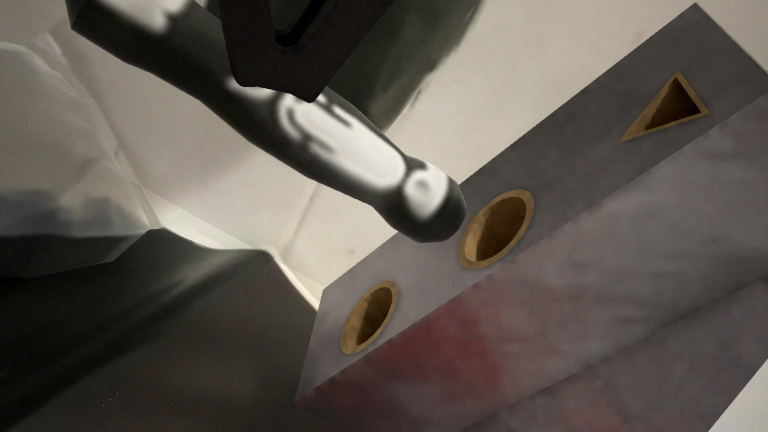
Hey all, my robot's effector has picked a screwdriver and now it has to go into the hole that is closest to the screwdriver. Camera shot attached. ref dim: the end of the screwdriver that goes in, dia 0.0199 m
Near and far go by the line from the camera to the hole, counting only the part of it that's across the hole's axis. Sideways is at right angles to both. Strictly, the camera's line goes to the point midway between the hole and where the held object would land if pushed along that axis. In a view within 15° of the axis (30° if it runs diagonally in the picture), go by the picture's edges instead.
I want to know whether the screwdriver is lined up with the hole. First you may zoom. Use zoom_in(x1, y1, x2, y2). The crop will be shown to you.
zoom_in(250, 0, 600, 350)
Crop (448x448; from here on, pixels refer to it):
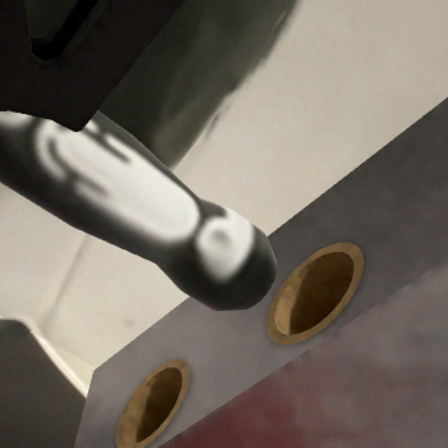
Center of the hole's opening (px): (312, 292)
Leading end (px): (253, 281)
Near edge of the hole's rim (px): (334, 309)
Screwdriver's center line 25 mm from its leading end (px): (166, 223)
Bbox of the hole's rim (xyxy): [274, 251, 354, 335]
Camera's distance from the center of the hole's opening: 17.0 cm
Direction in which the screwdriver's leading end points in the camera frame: [0.75, 0.47, 0.47]
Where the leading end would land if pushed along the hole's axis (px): (287, 310)
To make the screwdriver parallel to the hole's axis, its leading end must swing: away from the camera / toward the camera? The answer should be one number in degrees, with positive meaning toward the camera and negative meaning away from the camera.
8
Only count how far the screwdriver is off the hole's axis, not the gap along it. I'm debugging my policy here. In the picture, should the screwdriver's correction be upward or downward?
Upward
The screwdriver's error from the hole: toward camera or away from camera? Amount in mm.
Away from camera, 3 mm.
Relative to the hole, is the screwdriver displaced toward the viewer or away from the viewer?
Away from the viewer
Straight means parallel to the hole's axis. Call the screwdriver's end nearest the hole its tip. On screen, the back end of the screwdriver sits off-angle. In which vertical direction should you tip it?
Up
